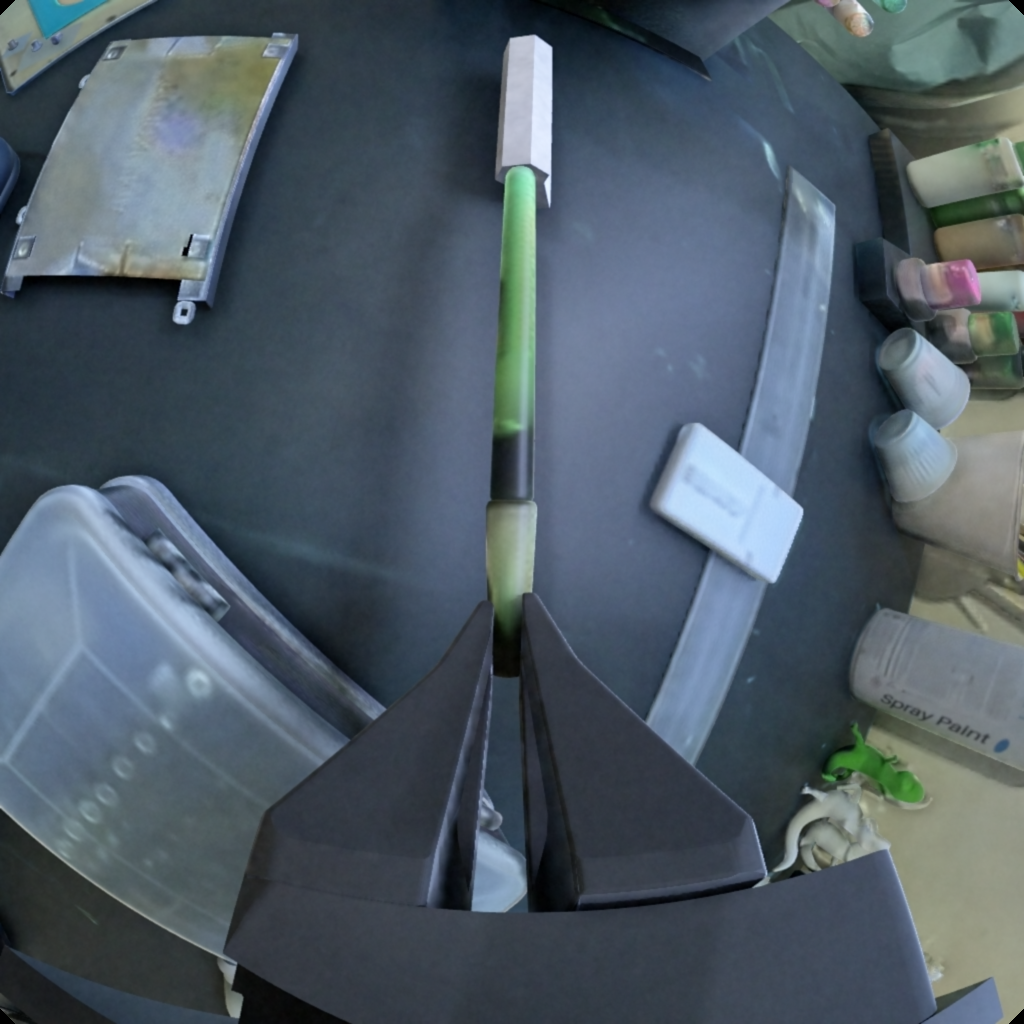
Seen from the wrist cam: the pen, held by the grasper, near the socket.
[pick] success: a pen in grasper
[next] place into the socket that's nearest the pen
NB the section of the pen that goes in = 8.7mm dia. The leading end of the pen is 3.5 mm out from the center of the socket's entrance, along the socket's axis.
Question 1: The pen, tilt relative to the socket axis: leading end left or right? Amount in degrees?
Left, 1°

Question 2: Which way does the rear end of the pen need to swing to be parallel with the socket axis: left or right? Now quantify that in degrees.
Left, 1°

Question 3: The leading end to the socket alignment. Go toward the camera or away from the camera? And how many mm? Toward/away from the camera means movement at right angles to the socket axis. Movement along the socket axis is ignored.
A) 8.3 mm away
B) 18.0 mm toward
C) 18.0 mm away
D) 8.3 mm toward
A

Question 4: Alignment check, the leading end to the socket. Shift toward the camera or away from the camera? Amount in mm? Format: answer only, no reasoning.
Away, 8.3 mm

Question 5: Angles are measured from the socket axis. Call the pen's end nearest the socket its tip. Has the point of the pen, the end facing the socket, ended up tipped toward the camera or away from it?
Away from it

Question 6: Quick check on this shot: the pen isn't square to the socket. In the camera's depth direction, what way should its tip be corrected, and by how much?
Toward the camera, 7°
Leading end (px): (520, 172)
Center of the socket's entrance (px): (522, 177)
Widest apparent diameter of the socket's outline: 32 px
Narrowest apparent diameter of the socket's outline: 16 px
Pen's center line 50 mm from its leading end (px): (516, 330)
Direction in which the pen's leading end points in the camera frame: [0.03, -1.00, 0.01]
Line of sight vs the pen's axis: 50°
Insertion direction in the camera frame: [0.04, -0.99, -0.11]
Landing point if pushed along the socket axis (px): (521, 162)
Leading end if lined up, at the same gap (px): (522, 186)
